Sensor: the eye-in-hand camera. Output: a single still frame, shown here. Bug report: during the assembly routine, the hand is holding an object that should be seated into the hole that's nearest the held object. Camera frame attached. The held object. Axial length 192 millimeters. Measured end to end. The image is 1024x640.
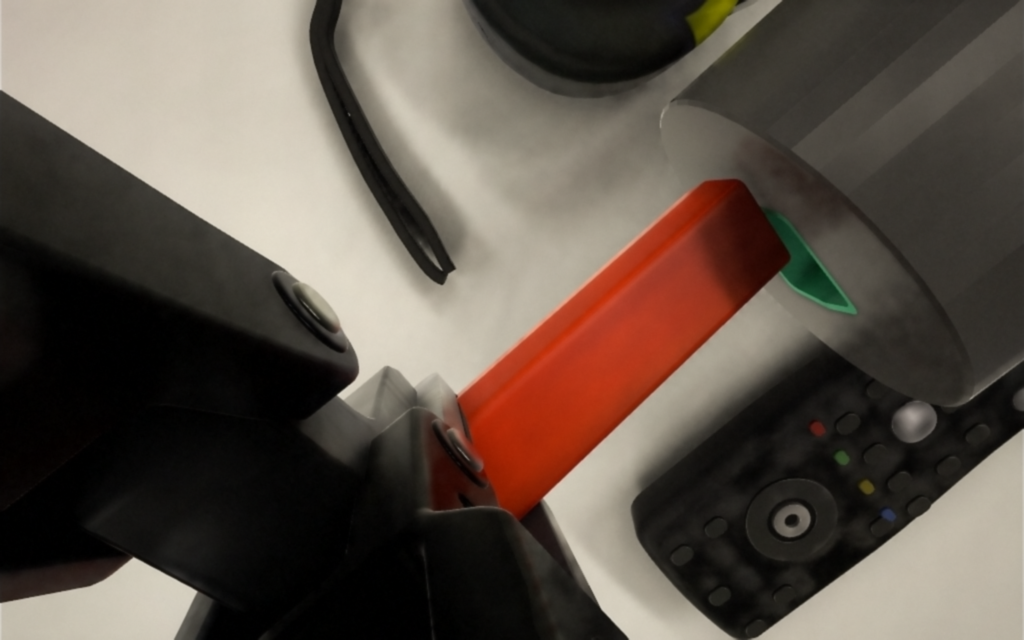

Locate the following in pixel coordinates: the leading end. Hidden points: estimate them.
(736, 224)
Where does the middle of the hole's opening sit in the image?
(788, 256)
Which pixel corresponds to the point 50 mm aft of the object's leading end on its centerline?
(533, 410)
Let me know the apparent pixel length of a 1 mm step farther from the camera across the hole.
1.5
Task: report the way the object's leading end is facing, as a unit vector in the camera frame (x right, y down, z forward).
[0.74, -0.64, 0.19]
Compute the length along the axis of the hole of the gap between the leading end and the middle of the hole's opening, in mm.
4.9 mm
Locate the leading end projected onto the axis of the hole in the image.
(767, 273)
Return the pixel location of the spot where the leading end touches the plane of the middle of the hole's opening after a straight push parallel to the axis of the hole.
(757, 206)
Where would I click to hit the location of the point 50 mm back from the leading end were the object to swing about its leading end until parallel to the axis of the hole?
(529, 400)
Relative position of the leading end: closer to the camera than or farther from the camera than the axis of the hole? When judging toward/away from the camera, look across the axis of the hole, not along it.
closer
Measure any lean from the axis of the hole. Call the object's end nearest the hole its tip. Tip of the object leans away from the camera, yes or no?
Yes
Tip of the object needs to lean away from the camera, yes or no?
No
